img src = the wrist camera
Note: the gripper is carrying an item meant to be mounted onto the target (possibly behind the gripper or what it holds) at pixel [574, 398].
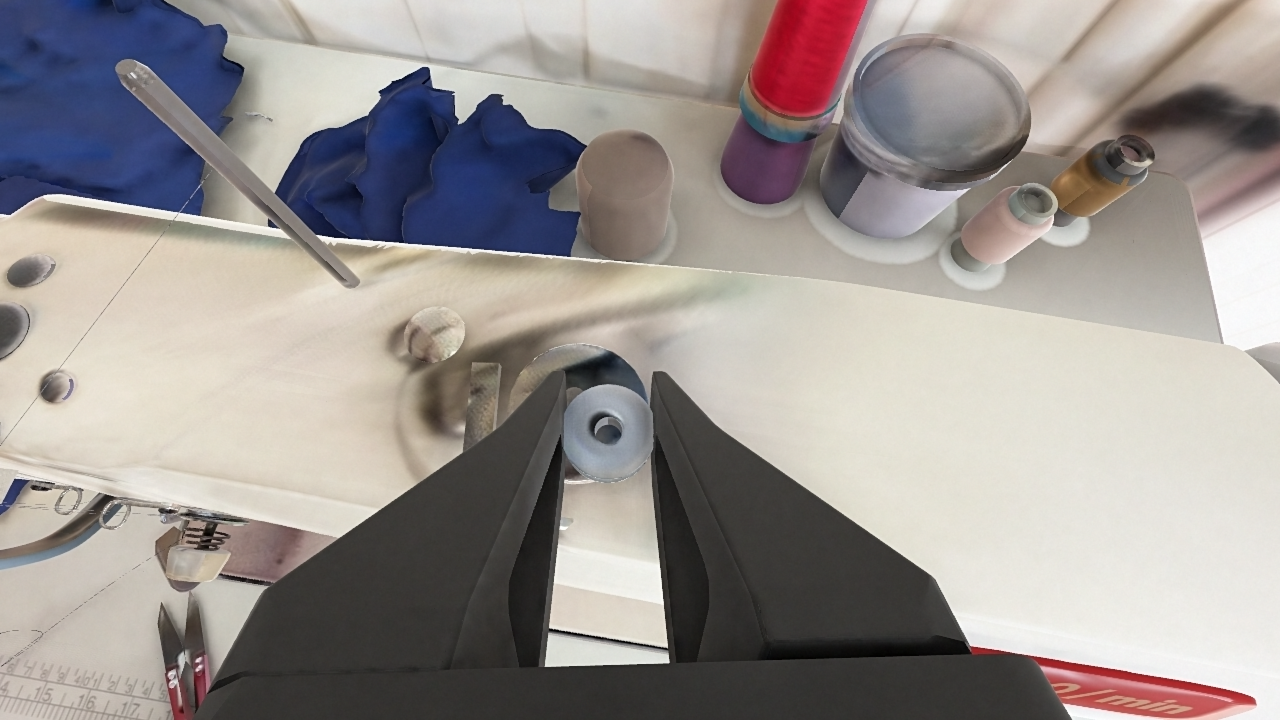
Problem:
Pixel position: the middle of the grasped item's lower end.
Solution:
(608,437)

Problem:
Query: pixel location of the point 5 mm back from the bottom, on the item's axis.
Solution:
(608,433)

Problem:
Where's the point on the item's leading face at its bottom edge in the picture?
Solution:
(607,483)

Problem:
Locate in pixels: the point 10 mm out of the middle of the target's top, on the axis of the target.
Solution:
(570,387)

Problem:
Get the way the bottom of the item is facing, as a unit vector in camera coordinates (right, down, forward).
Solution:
[-0.06, 0.32, 0.95]

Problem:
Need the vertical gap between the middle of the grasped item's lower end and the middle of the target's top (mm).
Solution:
1.6

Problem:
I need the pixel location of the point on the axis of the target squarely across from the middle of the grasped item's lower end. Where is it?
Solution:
(573,396)

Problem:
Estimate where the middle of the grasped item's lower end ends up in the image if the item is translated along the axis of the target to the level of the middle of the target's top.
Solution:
(608,438)

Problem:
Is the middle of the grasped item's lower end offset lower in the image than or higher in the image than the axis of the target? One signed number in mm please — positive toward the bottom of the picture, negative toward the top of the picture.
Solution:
9.7

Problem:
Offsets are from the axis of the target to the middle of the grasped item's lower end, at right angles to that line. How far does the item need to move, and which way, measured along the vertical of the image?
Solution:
9.7 mm toward the top
